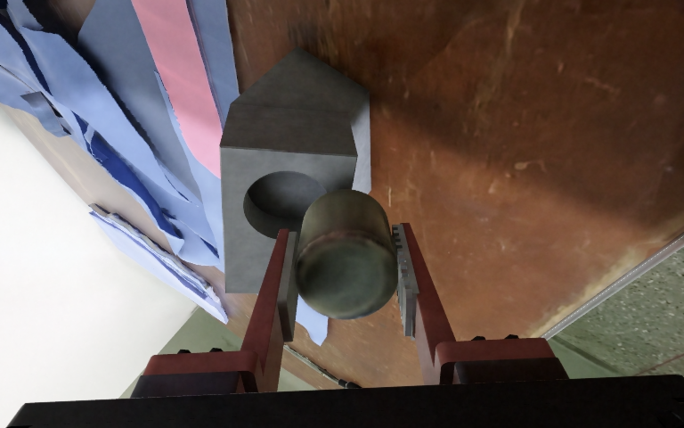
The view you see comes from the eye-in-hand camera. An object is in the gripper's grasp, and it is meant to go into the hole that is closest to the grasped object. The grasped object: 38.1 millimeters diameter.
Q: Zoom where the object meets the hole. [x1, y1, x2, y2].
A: [130, 70, 460, 400]
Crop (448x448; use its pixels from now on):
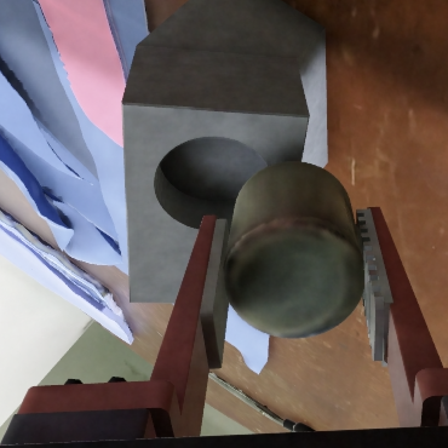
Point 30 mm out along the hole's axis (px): (213, 248)
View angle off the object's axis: 26°
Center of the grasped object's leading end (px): (293, 213)
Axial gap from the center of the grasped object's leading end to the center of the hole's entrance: 9.5 mm
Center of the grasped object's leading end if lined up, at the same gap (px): (213, 204)
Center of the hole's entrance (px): (213, 186)
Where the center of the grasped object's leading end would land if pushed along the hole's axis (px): (290, 196)
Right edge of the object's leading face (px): (351, 211)
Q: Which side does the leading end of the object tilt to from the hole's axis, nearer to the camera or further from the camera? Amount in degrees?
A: Further, 13°
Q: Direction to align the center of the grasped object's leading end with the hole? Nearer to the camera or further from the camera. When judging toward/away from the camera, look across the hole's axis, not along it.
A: Nearer
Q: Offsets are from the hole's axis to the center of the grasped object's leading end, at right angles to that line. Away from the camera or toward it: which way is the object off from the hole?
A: away
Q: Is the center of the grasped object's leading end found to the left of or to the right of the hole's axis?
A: Right
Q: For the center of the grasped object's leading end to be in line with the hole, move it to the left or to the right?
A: Left
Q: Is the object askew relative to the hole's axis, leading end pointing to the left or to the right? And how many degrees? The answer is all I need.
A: Right, 5°
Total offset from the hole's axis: 26.0 mm
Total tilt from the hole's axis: 14°
